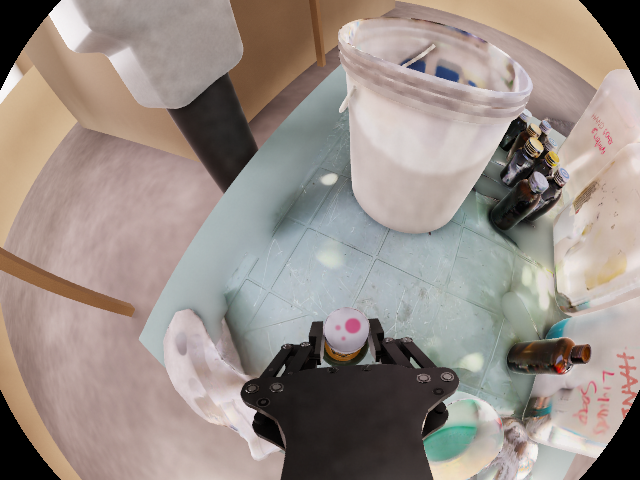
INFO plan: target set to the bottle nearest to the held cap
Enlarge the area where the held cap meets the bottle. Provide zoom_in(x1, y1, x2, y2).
zoom_in(300, 280, 400, 380)
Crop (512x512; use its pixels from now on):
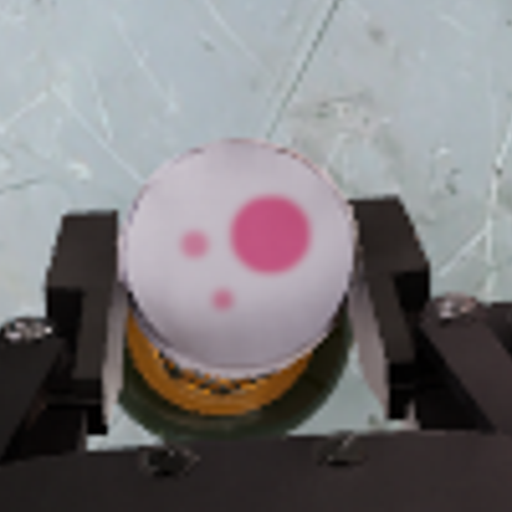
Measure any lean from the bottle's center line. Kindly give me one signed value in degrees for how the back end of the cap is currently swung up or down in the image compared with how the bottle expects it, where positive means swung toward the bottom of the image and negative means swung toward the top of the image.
-4°
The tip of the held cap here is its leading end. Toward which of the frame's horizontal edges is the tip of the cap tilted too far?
Toward the bottom edge
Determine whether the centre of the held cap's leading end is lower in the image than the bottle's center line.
no
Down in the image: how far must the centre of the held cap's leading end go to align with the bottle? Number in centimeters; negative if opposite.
+0.75
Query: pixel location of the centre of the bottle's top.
[221, 324]
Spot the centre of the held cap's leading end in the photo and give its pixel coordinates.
[234, 270]
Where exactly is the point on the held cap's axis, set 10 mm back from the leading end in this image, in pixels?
[237, 261]
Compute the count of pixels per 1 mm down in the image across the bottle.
6.1
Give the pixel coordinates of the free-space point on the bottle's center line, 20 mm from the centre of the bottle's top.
[221, 325]
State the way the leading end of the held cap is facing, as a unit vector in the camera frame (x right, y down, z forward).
[0.07, 0.47, 0.88]
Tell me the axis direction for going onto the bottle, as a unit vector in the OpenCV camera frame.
[0.09, 0.40, 0.91]
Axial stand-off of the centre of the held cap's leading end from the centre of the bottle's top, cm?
Hard to tell from nearly end-on: roughly 2.90 to 5.10 cm. A look from the side would settle it.
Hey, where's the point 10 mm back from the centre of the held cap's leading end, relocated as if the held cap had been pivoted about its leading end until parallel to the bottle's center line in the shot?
[235, 267]
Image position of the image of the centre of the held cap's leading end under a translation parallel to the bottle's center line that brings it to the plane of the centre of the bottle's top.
[232, 278]
